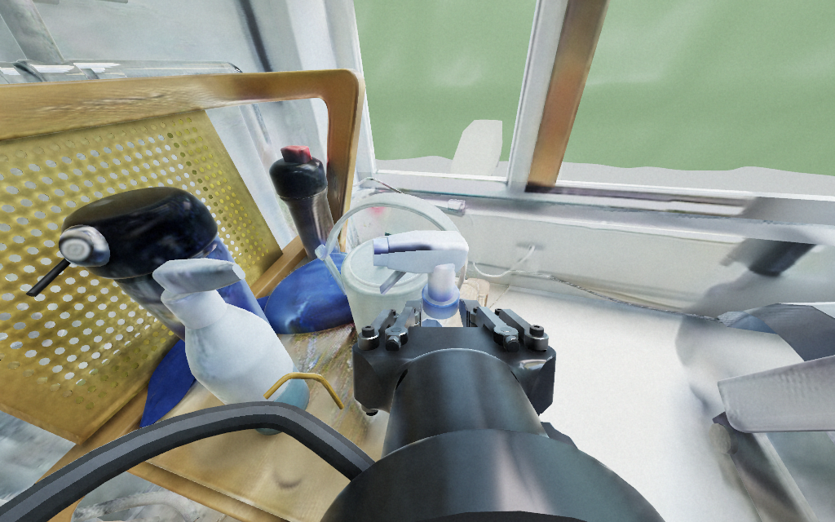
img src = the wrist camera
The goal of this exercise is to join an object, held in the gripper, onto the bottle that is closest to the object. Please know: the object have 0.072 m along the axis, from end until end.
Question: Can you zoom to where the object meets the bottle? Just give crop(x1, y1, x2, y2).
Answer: crop(370, 210, 540, 380)
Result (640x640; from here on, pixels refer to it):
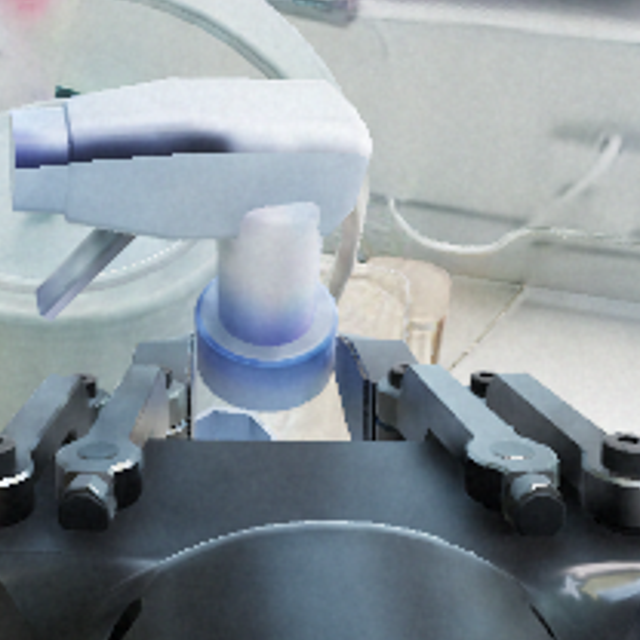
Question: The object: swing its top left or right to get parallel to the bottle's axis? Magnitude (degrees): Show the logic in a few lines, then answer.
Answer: Leading end at (264, 357)
50 mm back along its center line: (270, 192)
If it were straight, that would be at (267, 190)
The difference has a component of 2.5 px right
At about 4.97 px/mm, that's 2.5 / 4.97 = 0.5 mm
Its top leans asin(0.5 / 50) = 1° that way, so its leading end points left
Answer: Left, 1 degree
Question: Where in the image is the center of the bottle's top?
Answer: (226, 446)
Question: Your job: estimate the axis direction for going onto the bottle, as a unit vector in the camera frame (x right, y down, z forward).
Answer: [0.04, 0.79, 0.62]
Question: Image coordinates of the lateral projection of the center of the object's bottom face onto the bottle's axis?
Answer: (224, 361)
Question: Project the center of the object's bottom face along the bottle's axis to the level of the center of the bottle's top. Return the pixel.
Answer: (262, 442)
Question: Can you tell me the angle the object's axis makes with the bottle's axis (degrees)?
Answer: 1 degree
